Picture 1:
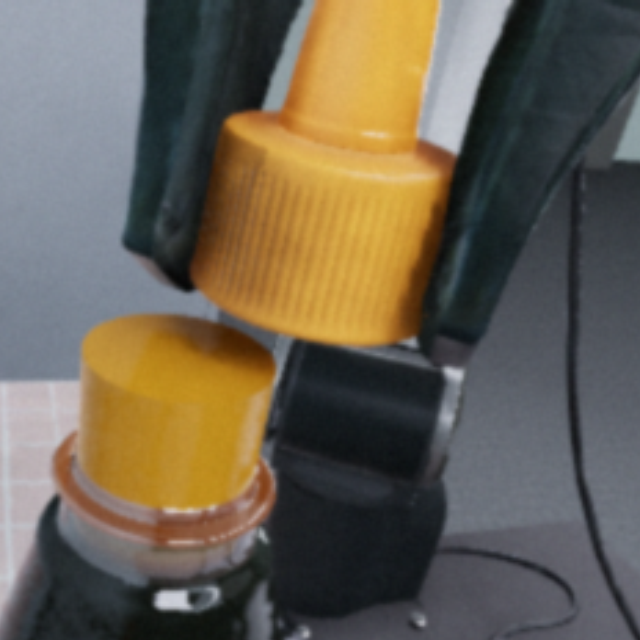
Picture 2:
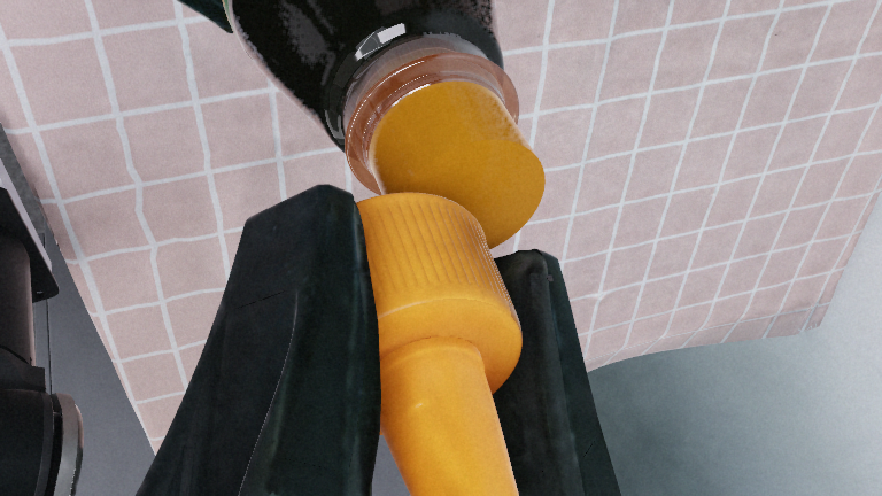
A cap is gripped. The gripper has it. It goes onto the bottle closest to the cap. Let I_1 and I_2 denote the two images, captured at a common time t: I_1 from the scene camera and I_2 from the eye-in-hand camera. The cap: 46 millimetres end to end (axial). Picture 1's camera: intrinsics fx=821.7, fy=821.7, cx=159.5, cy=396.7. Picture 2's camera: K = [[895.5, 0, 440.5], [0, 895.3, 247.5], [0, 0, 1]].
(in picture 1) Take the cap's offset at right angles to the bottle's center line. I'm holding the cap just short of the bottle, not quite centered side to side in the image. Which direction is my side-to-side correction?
Leftward.
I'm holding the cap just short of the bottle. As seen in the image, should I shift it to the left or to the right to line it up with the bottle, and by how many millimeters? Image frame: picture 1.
To the left, 15.1 mm
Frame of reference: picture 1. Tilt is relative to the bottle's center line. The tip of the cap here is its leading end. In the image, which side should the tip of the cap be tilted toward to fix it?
Right
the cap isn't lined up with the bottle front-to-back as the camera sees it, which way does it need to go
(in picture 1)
forward, toward the camera
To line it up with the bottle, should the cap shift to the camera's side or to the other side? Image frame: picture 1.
the camera's side
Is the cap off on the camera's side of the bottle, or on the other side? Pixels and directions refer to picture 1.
the other side
